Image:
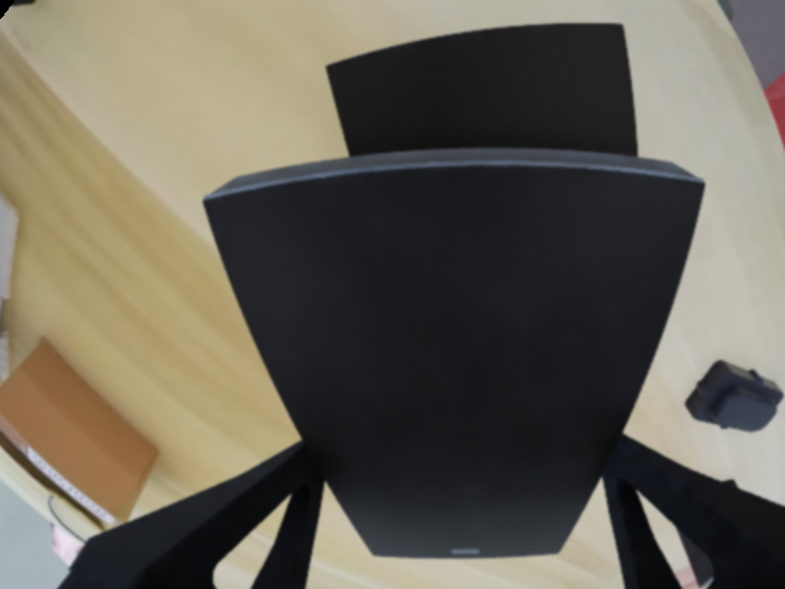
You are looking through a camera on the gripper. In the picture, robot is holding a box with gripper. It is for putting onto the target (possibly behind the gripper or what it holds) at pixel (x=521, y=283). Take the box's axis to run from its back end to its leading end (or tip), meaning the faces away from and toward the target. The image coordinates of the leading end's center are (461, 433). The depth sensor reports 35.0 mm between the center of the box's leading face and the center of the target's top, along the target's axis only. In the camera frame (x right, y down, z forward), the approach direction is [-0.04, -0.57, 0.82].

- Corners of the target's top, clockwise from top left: (323, 64), (624, 22), (625, 424), (443, 459)
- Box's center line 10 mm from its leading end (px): (462, 460)
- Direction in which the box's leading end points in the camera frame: [0.01, -0.66, 0.76]
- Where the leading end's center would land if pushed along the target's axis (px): (456, 364)
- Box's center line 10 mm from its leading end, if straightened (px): (463, 458)
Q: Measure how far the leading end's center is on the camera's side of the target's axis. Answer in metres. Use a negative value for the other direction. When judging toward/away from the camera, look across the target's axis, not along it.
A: -0.0279
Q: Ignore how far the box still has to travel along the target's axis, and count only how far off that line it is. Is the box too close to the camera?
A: No.
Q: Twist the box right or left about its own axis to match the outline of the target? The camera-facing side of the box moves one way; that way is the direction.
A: Left
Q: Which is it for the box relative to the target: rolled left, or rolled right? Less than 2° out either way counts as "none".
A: Right
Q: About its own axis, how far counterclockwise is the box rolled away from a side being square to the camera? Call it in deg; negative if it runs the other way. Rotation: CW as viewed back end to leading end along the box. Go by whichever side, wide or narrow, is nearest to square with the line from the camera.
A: +1
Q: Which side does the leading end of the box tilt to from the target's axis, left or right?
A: Right
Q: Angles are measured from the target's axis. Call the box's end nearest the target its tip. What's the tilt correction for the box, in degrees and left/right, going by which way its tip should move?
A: 4° left
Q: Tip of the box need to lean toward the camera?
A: No
